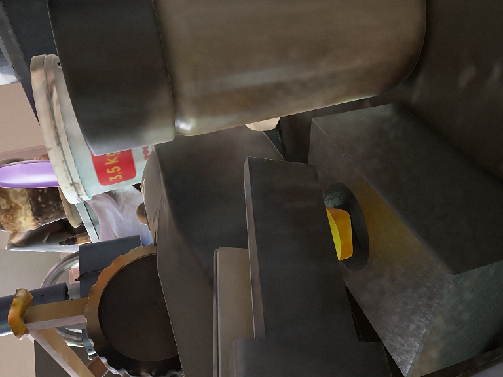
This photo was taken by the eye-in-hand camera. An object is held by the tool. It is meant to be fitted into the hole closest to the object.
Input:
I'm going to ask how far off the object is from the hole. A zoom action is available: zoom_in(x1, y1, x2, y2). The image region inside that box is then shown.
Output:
zoom_in(240, 130, 440, 330)
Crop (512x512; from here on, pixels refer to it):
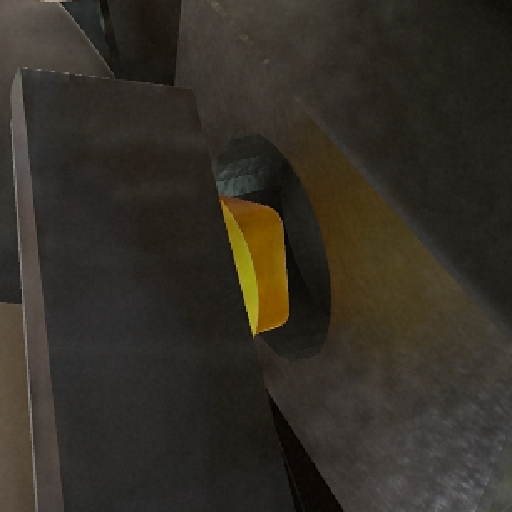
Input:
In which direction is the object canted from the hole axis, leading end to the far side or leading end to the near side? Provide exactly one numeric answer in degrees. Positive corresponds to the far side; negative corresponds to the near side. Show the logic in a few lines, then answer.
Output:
If it were straight, the object would be seen about 66° from end-on
It's seen about 55° from end-on
Its back end leans 66 - 55 = 11° to the near side, so its leading end points to the far side
=> 11
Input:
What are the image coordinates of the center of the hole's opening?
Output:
(267, 246)
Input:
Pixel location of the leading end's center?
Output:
(249, 256)
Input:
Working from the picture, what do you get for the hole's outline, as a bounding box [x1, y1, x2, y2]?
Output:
[213, 130, 330, 361]
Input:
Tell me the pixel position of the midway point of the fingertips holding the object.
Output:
(46, 222)
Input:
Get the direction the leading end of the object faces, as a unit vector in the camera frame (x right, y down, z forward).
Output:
[0.88, -0.18, 0.43]
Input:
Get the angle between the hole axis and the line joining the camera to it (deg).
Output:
65°
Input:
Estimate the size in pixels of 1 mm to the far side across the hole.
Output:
3.4
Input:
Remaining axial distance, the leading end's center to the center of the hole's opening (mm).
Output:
2.5 mm
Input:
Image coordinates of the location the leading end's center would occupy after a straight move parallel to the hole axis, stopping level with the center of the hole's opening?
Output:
(267, 252)
